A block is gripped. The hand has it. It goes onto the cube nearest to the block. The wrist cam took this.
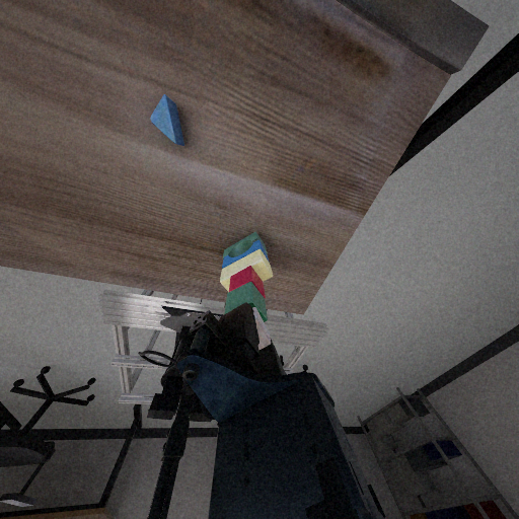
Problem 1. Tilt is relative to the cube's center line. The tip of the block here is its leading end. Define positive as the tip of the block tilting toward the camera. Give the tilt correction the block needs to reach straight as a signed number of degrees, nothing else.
14
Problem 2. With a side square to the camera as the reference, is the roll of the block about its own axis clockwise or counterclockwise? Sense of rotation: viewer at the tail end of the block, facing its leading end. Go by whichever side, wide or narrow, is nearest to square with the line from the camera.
Counterclockwise
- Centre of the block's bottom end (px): (246, 326)
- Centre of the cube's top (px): (246, 318)
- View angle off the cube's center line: 50°
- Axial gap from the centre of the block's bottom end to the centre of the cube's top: 8.4 mm
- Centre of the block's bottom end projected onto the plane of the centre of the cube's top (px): (246, 318)
